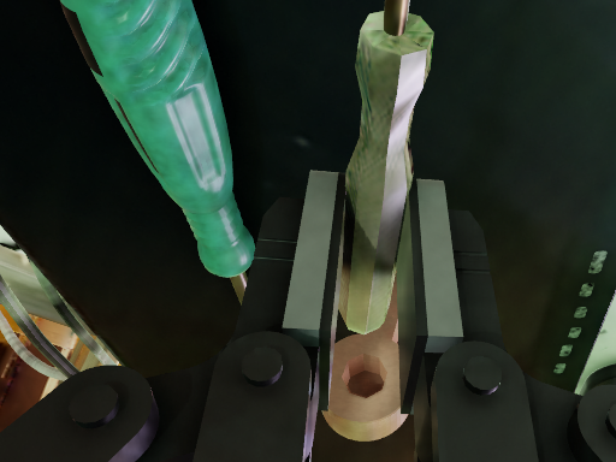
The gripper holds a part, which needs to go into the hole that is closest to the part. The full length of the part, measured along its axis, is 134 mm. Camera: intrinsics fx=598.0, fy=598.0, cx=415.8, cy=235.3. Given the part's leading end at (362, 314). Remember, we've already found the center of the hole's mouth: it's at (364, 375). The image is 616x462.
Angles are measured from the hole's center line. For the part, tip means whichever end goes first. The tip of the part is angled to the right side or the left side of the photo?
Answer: It is angled to the left side.
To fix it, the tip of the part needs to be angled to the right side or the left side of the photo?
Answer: It needs to be angled to the right side.
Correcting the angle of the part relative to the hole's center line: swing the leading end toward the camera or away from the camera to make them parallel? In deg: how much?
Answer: 2° toward
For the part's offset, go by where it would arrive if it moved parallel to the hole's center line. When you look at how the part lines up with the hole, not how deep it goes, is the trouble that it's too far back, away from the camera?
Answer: No
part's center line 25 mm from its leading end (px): (369, 251)
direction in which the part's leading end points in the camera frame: [-0.12, 0.60, 0.79]
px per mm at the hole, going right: 3.5
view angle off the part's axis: 30°
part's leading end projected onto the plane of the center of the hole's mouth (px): (368, 387)
